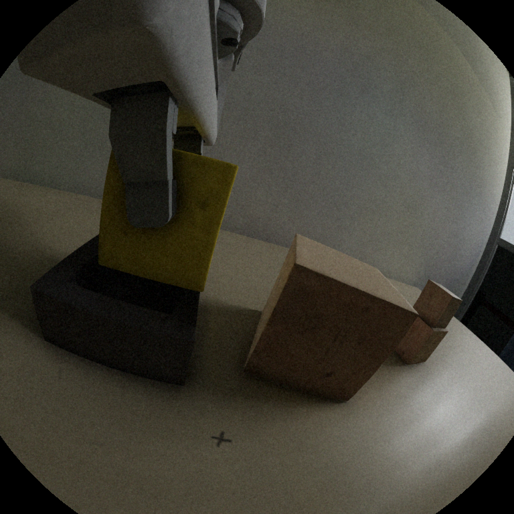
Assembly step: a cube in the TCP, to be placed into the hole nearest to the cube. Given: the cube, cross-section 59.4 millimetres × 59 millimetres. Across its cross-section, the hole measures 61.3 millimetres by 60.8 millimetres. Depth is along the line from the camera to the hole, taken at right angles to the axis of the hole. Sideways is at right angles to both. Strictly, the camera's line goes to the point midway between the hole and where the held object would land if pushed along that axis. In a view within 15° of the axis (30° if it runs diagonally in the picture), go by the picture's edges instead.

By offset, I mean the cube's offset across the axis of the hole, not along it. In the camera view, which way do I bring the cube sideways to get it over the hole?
To the left
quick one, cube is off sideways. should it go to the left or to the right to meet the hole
to the left
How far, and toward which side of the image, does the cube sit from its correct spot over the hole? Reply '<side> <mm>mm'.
right 16.7mm
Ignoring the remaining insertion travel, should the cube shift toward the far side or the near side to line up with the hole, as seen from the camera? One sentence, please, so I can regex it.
It should shift toward the near side.
